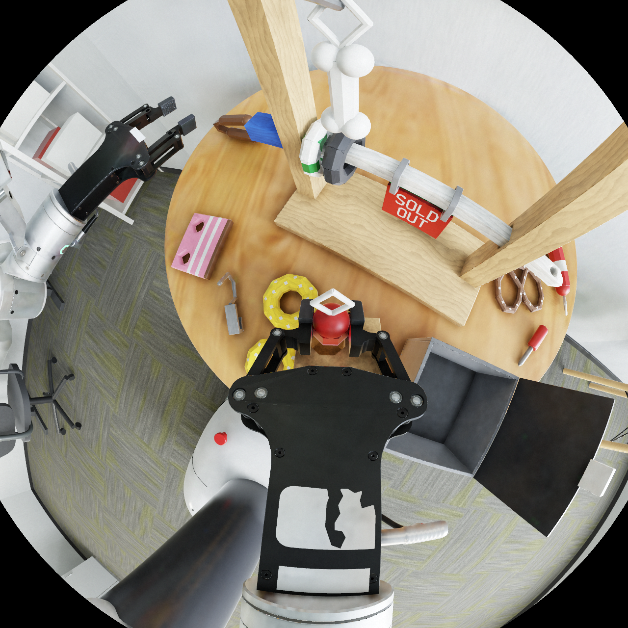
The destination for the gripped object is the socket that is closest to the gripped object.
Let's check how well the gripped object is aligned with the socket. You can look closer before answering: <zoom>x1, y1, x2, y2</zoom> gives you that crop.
<zoom>260, 240, 420, 400</zoom>
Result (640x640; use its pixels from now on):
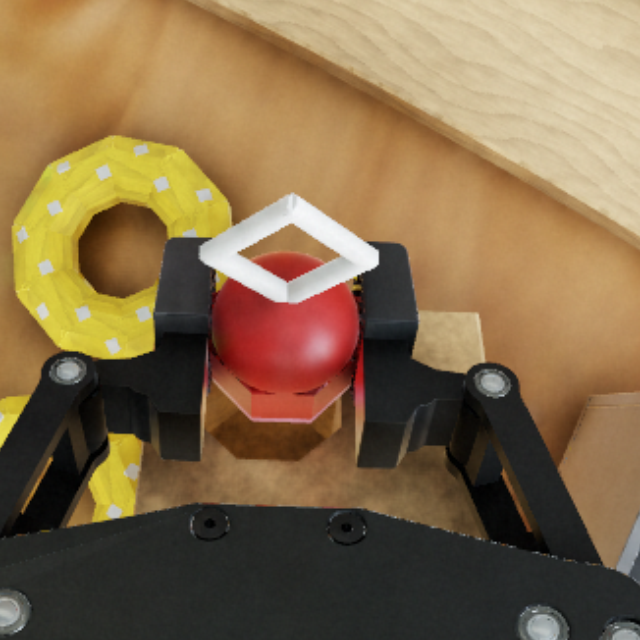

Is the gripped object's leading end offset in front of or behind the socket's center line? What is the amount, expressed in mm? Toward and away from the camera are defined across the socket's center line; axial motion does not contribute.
Behind, 4.8 mm

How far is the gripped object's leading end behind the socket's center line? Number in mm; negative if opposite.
+4.8

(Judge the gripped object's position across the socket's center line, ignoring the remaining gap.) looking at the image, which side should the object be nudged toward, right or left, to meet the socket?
left

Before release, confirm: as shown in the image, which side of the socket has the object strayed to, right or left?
Right

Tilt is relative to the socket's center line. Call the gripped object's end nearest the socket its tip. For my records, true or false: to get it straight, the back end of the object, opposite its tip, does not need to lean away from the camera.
False

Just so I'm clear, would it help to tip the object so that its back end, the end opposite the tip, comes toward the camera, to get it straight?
No

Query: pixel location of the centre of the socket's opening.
(269, 399)

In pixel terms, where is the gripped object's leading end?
(283, 357)

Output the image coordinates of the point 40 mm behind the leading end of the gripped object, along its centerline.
(290, 236)

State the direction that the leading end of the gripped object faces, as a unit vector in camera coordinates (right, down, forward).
[0.04, 0.43, 0.90]

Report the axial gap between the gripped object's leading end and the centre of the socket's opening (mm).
5.2 mm

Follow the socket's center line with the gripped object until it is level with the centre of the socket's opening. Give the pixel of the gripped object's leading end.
(281, 376)
